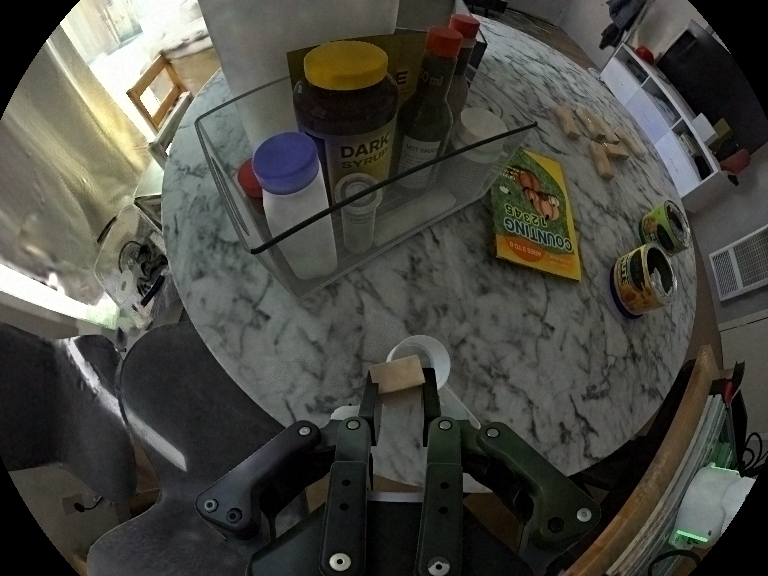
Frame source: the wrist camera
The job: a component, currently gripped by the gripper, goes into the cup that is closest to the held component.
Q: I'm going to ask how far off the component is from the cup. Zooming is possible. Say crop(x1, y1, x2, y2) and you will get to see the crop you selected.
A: crop(290, 280, 500, 490)
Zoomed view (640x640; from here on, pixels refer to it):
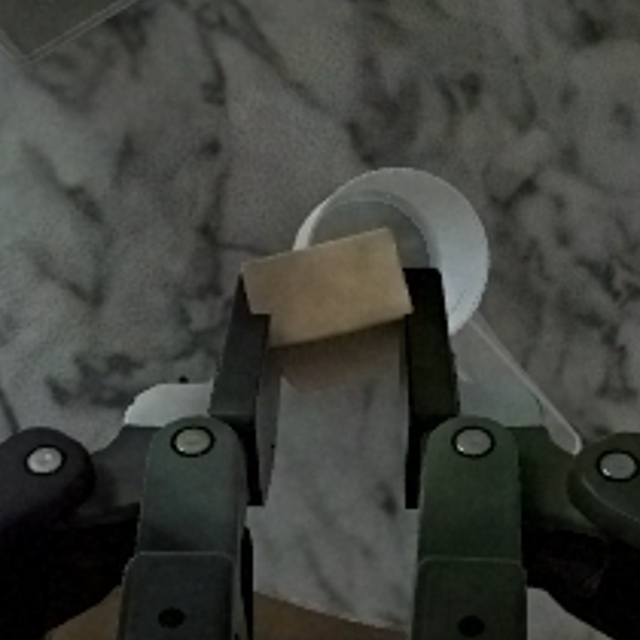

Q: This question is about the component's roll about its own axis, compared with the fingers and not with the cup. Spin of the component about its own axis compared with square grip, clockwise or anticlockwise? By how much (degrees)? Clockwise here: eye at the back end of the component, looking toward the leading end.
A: Anticlockwise, 14 deg

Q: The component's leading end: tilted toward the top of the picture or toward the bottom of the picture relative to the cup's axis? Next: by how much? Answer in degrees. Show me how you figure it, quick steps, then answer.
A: Leading end at (341,352)
50 mm back along its center line: (332,317)
If it were straight, that would be at (382,375)
The difference has a component of 58.3 px toward the top of the picture
At about 5.32 px/mm, that's 58.3 / 5.32 = 11.0 mm
Its back end leans asin(11.0 / 50) = 13° that way, so its leading end points toward the bottom of the picture
=> Down, 13 deg

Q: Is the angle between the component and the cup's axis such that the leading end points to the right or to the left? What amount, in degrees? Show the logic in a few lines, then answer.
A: Leading end at (341,352)
50 mm back along its center line: (332,317)
If it were straight, that would be at (382,375)
The difference has a component of 47.3 px to the left
At about 5.38 px/mm, that's 47.3 / 5.38 = 8.8 mm
Its back end leans asin(8.8 / 50) = 10° that way, so its leading end points to the right
=> Right, 10 deg

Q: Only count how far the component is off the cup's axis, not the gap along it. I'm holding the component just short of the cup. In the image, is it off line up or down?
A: down

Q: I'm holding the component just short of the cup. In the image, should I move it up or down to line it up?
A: up

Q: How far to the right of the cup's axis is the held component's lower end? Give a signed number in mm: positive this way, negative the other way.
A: -15.3

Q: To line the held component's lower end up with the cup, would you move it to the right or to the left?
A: Right
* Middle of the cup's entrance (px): (399,260)
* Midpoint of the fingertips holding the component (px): (341,312)
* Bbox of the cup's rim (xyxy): [310, 172, 484, 349]
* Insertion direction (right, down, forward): [-0.09, 0.28, 0.96]

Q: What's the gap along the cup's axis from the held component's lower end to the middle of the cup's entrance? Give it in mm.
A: Unclear when looking along the axis: roughly 1 to 24 mm. A side view would help.
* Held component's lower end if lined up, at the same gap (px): (403,260)
